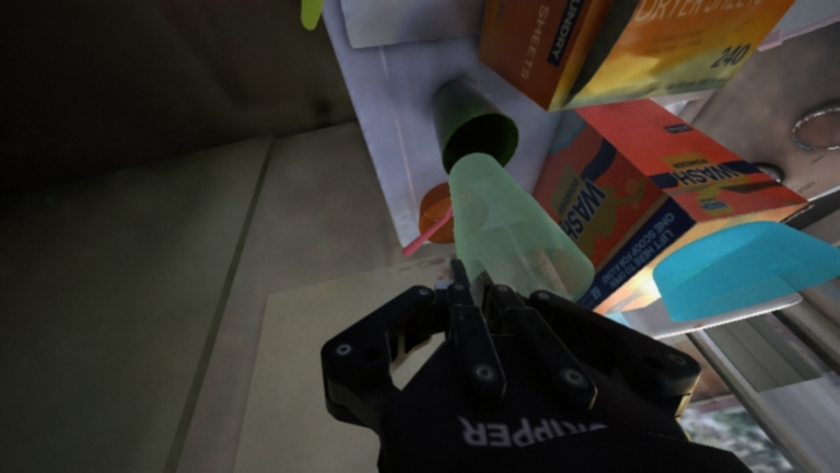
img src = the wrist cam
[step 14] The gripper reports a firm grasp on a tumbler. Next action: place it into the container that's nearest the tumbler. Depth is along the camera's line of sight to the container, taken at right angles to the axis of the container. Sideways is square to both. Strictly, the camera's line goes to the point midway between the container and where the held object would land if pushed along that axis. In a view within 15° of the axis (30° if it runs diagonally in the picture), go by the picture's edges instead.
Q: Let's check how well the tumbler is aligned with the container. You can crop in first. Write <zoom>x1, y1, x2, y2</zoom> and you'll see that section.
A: <zoom>330, 50, 690, 410</zoom>
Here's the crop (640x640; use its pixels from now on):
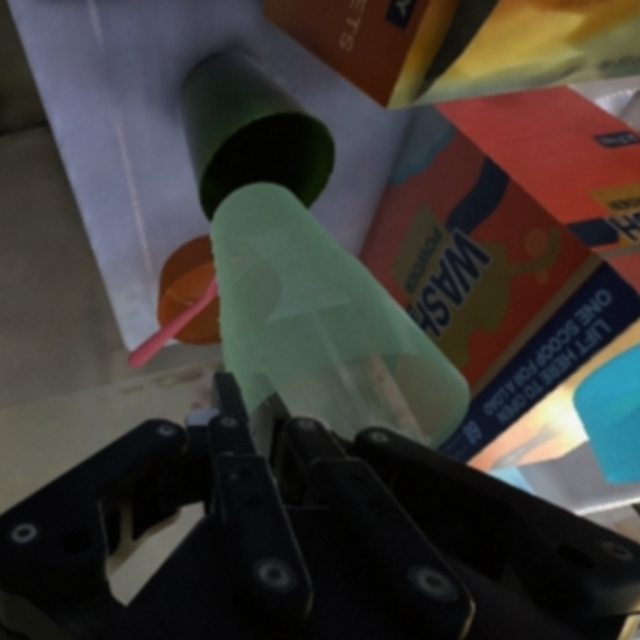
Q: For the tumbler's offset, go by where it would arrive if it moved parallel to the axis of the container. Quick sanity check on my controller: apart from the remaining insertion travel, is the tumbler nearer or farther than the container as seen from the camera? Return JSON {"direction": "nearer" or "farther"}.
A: {"direction": "farther"}
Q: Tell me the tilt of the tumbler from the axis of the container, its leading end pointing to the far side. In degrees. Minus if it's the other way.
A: +12
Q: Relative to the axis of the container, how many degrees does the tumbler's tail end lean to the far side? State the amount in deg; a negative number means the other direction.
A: -12
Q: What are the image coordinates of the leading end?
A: [254, 224]
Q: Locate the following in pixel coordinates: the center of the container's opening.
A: [266, 180]
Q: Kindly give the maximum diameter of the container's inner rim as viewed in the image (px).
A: 145 px
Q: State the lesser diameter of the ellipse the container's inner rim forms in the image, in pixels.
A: 104 px
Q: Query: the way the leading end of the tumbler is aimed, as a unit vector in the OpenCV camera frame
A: [-0.07, -0.67, 0.74]
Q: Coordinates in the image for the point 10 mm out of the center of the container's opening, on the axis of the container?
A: [272, 191]
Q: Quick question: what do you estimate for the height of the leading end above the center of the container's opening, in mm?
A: 8 mm
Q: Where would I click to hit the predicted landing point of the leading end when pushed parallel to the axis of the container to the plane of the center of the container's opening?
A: [250, 216]
